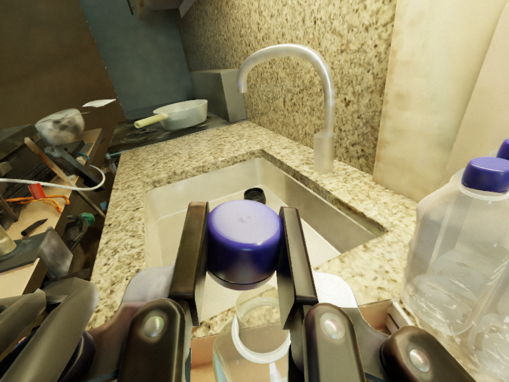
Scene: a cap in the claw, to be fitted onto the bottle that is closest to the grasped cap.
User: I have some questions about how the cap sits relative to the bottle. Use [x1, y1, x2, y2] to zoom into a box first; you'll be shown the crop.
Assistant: [140, 182, 340, 382]
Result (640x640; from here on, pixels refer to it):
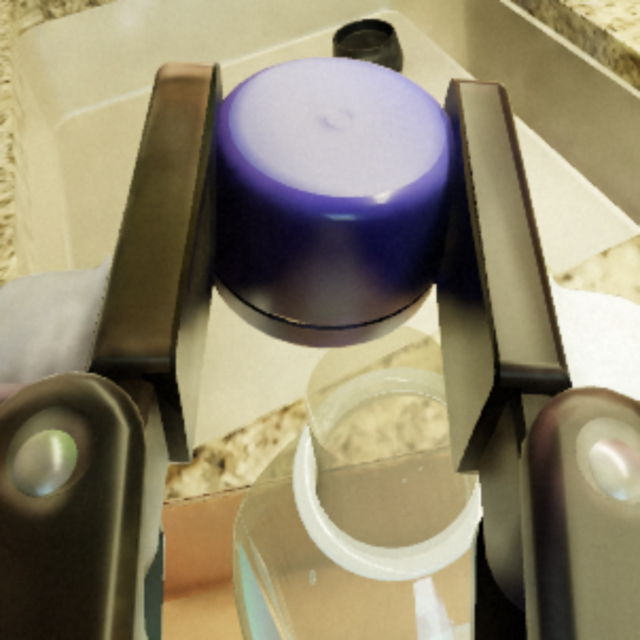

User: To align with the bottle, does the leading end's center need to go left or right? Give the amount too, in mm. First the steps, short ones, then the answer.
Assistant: Leading end at [323, 251], bottle at [381, 389]
Gap along the axis ≈ 29.4 mm
Pushed straight on, it lands at [356, 393]
Its miss has a component of 25.1 px left
Scale that way ≈ 6.81 px/mm
Offset = 25.1 / 6.81 = 3.7 mm
=> 3.7 mm right

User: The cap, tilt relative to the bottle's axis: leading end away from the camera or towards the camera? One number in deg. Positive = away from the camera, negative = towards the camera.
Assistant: 5

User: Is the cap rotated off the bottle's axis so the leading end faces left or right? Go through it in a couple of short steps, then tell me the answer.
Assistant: Leading end at [323, 251]
20 mm back along its center line: [337, 130]
If it were straight, that would be at [294, 127]
The difference has a component of 40.9 px right
At about 8.72 px/mm, that's 40.9 / 8.72 = 4.7 mm
Its back end leans asin(4.7 / 20) = 14° that way, so its leading end points left
=> Left

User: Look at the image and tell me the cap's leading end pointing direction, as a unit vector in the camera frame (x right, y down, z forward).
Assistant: [-0.11, 0.84, 0.53]

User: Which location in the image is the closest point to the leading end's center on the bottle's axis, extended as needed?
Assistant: [351, 246]
